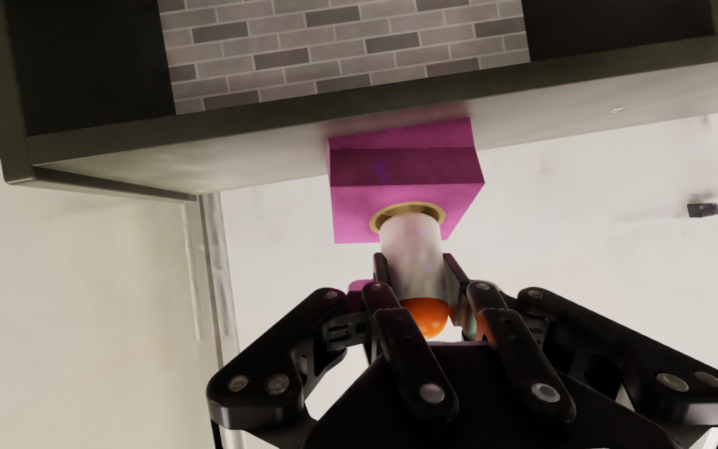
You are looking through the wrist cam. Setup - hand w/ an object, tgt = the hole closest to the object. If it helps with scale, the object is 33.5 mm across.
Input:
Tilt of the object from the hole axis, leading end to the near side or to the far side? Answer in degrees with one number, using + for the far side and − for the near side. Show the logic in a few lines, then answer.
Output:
If it were straight, the object would be seen about 64° from end-on
It's seen about 57° from end-on
Its back end leans 64 - 57 = 7° to the near side, so its leading end points to the far side
Answer: 7

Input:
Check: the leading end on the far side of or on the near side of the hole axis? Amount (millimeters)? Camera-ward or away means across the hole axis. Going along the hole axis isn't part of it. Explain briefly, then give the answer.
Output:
Leading end at (408, 227), hole at (406, 221)
Gap along the axis ≈ 3.8 mm
Pushed straight in, it lands at (407, 221)
Its miss has a component of 0.2 px to the far side
Scale that way ≈ 0.8 px/mm
Offset = 0.2 / 0.8 = 0.2 mm
Answer: far side, 0.2 mm

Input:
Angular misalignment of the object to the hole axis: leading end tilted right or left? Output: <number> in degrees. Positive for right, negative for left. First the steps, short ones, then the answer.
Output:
Leading end at (408, 227)
50 mm back along its center line: (418, 315)
If it were straight, that would be at (421, 318)
The difference has a component of 2.5 px left
At about 2.09 px/mm, that's 2.5 / 2.09 = 1.2 mm
Its back end leans asin(1.2 / 50) = 1° that way, so its leading end points right
Answer: 1
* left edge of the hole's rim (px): (375, 225)
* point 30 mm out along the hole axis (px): (414, 271)
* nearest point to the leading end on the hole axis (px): (407, 227)
